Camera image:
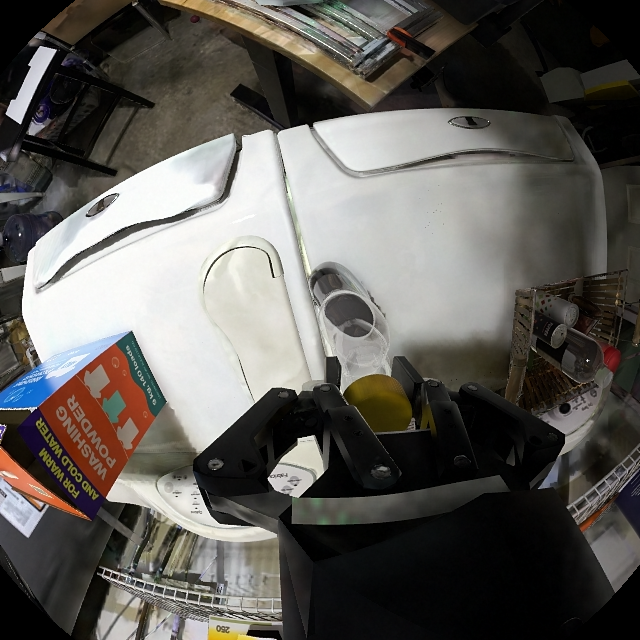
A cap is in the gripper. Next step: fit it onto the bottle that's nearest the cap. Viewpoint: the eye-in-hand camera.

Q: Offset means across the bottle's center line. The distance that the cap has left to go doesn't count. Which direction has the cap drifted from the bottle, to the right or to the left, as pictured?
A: It has drifted to the left.

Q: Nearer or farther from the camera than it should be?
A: nearer

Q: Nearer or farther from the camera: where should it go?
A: farther

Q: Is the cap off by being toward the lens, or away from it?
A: Toward the lens, 8.7 mm.
